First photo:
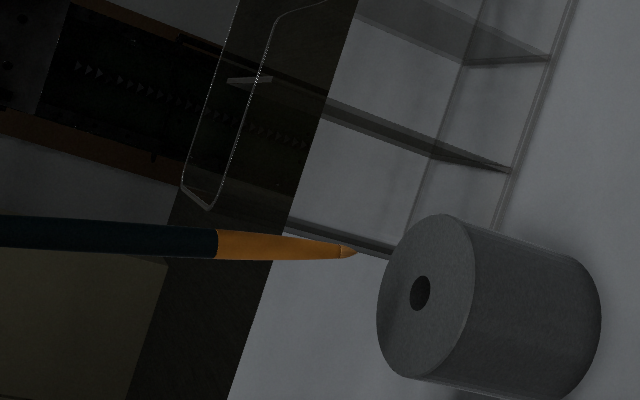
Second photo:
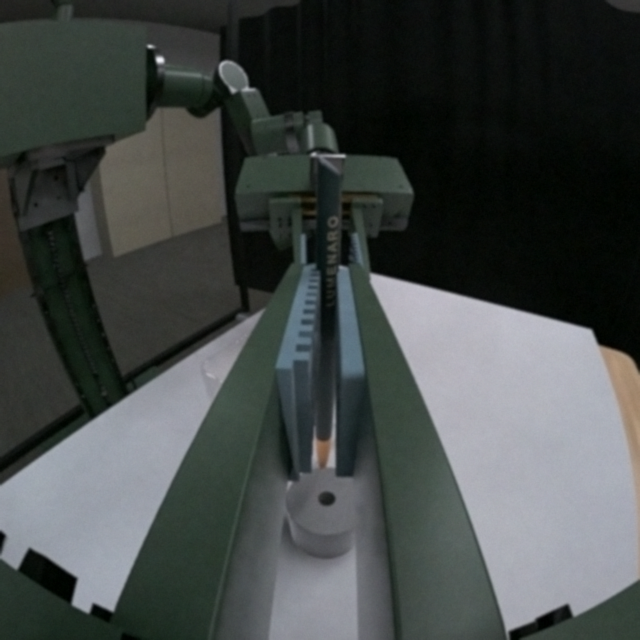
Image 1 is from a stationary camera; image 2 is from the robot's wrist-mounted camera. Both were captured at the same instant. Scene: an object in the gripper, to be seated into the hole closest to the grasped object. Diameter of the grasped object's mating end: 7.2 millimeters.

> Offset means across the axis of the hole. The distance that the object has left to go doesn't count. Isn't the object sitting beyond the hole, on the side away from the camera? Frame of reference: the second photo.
Yes
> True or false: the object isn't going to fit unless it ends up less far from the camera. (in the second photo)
True
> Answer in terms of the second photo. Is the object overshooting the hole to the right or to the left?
left
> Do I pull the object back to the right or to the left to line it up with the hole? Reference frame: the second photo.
right
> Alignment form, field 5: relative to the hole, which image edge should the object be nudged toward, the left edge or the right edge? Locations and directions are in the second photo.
Right edge
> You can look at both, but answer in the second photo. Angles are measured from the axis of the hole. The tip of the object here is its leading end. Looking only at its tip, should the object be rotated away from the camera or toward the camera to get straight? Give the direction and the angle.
Toward the camera, 12.3°
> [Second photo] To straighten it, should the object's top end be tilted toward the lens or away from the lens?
Away from the lens, 12.3 degrees.
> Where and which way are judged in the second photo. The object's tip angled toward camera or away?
away
